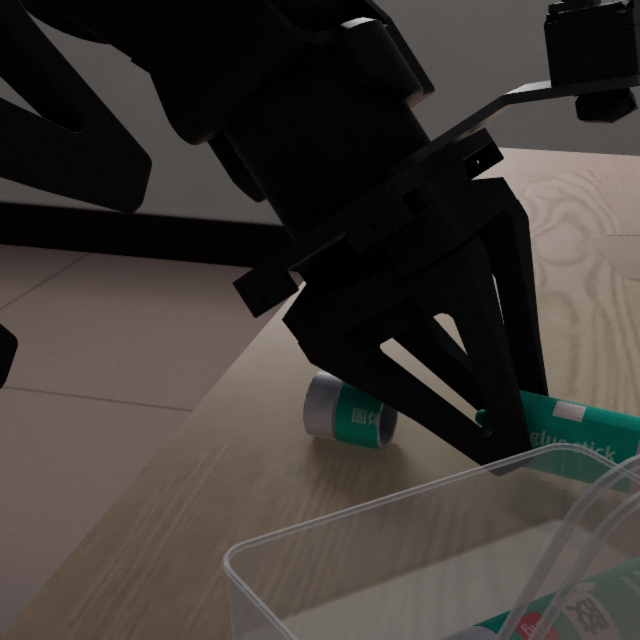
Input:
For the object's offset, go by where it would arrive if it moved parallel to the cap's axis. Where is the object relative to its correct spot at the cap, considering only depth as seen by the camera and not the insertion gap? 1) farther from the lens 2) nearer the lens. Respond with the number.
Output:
2

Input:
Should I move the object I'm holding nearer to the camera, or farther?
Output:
I should move it farther.

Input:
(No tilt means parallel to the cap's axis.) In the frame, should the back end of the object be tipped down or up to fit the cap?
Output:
up

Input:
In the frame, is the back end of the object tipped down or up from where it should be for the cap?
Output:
down

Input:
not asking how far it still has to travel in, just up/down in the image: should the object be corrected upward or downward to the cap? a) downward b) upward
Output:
a
